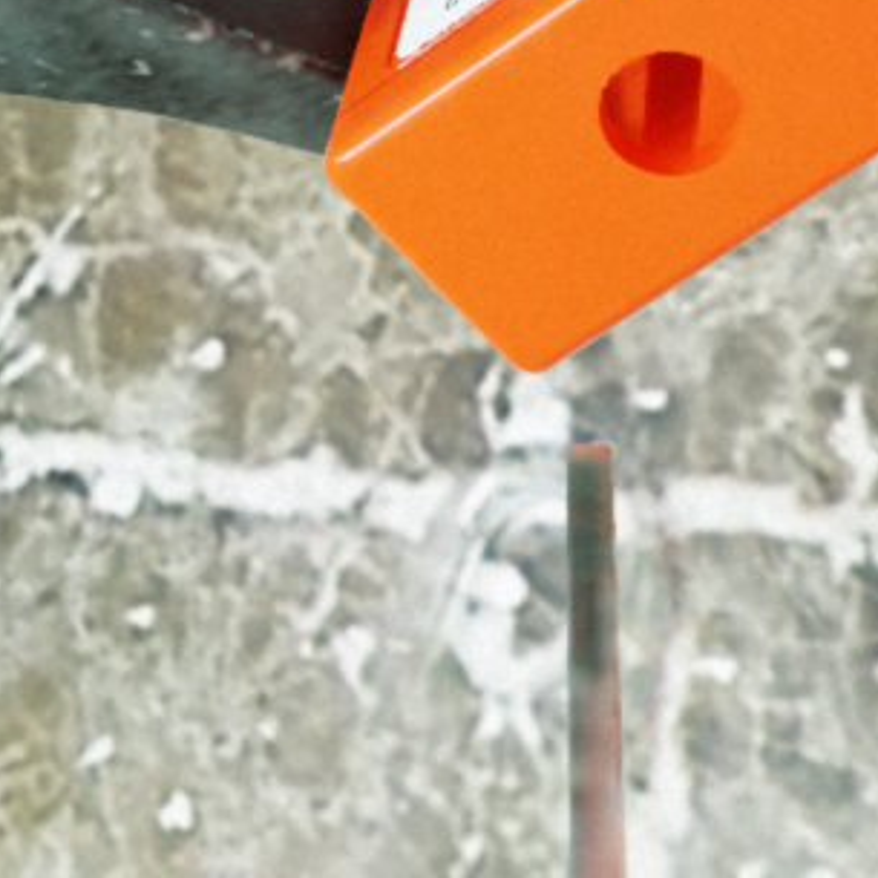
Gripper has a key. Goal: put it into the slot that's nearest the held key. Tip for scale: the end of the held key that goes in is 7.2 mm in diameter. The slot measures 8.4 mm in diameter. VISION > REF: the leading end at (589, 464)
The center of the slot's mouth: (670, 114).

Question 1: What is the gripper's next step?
Swing the key's rear end 4° to the left, pivoting on its leading end. Shift the key 2.8 mm to the right and 2.5 mm toward the viewer. Then push it straight in.

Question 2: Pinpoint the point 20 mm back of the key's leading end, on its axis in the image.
(595, 794)

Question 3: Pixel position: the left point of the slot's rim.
(598, 107)

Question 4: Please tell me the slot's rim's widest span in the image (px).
144 px

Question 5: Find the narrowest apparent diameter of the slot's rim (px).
124 px

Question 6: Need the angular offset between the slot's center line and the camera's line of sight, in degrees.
32°

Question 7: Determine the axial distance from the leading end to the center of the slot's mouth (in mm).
28.3 mm

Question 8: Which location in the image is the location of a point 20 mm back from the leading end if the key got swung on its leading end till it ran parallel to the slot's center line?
(558, 785)

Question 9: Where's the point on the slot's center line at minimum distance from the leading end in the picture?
(650, 428)
